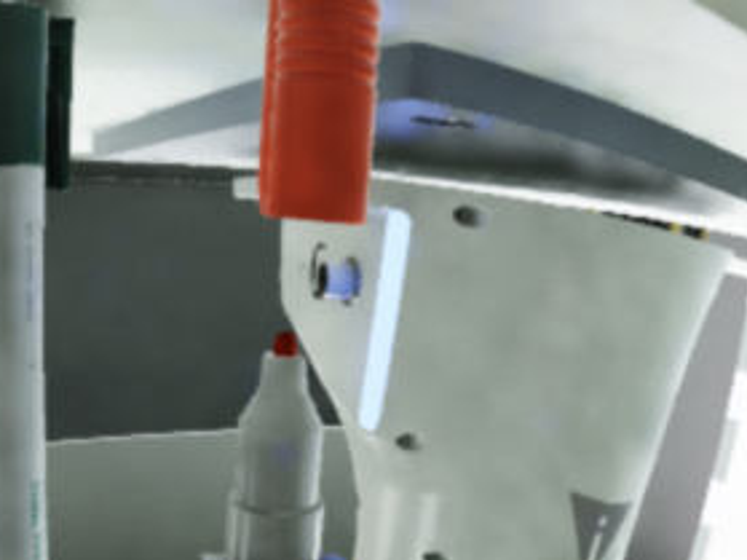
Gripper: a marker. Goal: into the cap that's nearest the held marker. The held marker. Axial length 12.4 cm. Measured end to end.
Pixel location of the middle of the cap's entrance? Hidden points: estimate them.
[314, 220]
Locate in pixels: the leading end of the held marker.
[286, 331]
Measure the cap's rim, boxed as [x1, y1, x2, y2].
[270, 216, 359, 223]
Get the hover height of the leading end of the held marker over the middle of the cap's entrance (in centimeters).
1.92
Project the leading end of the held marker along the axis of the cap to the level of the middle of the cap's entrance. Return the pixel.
[292, 218]
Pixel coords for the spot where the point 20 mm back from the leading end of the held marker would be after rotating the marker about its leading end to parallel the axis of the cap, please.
[278, 445]
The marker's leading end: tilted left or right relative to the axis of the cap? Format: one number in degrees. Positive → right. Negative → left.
0
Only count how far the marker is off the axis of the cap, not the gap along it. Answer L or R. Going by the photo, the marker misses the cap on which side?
L
